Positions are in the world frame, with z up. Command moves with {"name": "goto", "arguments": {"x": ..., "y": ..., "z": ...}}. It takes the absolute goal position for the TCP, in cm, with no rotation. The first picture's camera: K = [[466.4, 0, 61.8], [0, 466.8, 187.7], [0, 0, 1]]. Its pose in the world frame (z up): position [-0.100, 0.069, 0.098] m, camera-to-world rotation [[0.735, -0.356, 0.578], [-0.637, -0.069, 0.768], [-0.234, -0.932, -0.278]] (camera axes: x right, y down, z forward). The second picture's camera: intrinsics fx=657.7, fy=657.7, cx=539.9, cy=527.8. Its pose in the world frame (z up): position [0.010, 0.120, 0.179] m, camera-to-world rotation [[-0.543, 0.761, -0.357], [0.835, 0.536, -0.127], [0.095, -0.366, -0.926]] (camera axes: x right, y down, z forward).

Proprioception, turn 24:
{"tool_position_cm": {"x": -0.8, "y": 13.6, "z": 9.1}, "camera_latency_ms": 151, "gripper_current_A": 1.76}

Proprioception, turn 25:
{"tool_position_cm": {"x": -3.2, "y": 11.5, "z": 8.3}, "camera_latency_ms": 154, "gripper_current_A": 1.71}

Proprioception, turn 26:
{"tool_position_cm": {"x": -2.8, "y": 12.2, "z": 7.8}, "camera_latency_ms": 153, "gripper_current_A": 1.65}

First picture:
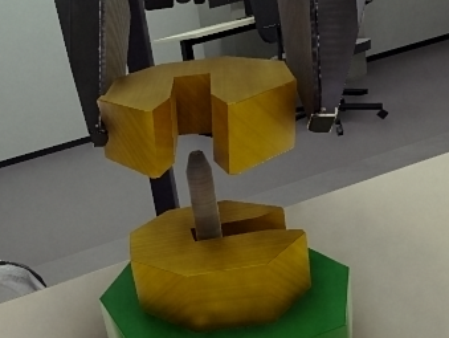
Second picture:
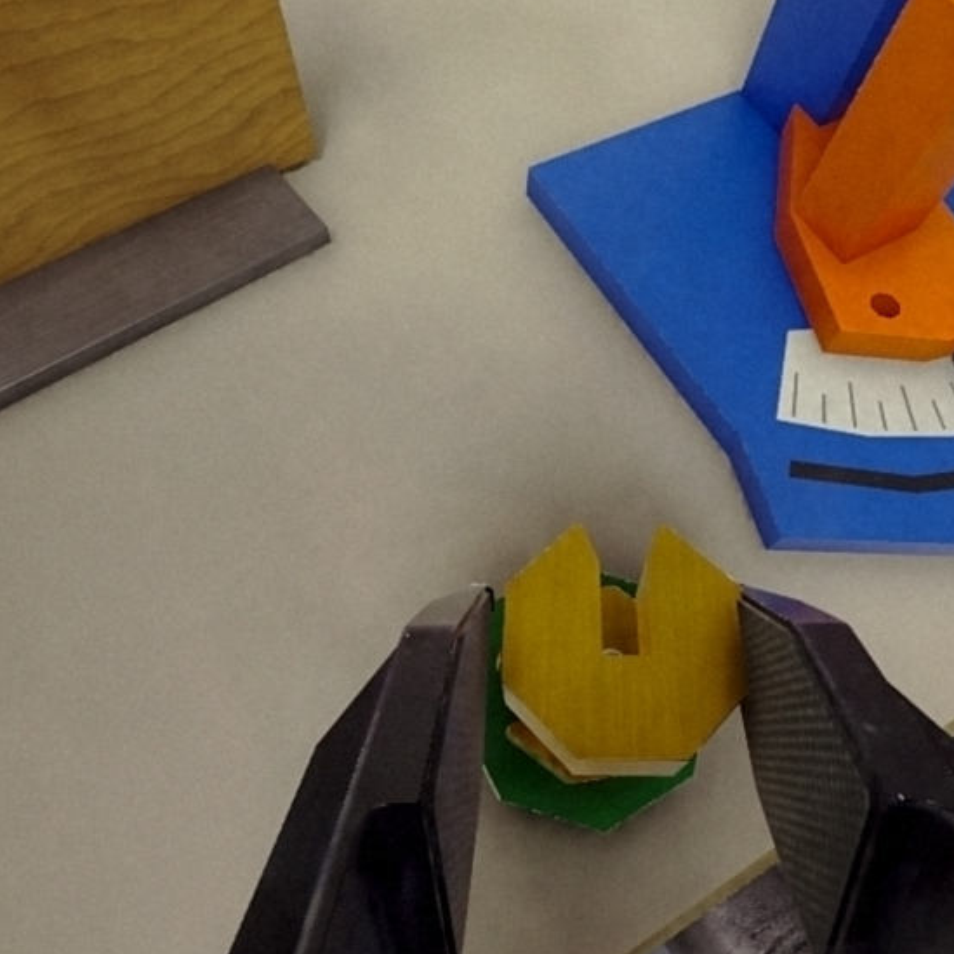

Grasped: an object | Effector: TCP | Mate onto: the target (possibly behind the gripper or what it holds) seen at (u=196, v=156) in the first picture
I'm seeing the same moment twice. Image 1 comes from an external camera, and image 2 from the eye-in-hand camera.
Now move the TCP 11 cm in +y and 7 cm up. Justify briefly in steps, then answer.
Now at {"x": -2.8, "y": 12.2, "z": 7.8}
Move by {"x": 0.0, "y": 11.0, "z": 7.0}
x: -2.8 + 0.0 = -2.8
y: 12.2 + 11.0 = 23.2
z: 7.8 + 7.0 = 14.8
=> {"name": "goto", "arguments": {"x": -2.8, "y": 23.2, "z": 14.8}}
